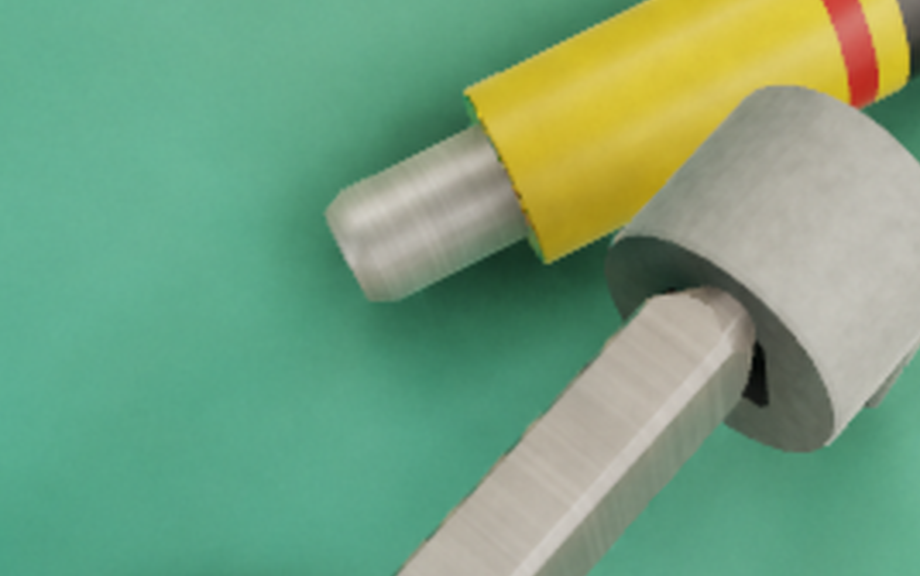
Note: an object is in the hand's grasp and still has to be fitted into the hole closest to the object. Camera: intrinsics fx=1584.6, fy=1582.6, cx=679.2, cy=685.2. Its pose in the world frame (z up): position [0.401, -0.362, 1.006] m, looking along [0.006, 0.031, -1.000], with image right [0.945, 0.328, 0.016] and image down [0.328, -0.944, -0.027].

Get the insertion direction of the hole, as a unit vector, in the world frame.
[0.34, 0.92, -0.22]

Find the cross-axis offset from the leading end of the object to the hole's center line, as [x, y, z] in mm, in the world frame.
[-0.3, -1.8, -8.0]

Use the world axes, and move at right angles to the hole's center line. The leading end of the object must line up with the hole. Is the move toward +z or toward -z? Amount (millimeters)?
8.0 mm -z

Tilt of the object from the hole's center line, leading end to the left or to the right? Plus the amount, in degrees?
0°

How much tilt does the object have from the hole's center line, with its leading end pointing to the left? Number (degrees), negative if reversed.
0

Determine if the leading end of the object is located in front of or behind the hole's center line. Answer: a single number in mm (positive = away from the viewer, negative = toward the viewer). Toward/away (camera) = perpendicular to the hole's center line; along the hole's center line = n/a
-8.1

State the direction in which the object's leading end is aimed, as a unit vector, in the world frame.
[0.35, 0.91, -0.21]

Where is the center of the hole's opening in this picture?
[717, 349]

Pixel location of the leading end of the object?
[727, 312]

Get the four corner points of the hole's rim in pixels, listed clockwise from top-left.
[662, 282], [763, 342], [769, 412], [675, 354]

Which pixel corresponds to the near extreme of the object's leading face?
[740, 297]

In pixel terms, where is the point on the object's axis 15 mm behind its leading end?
[618, 434]

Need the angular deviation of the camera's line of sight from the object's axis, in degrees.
65

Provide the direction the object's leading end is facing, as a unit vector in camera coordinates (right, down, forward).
[0.62, -0.74, 0.24]

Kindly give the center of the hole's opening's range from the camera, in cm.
14.9 cm

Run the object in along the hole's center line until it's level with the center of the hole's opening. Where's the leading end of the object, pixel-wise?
[730, 309]
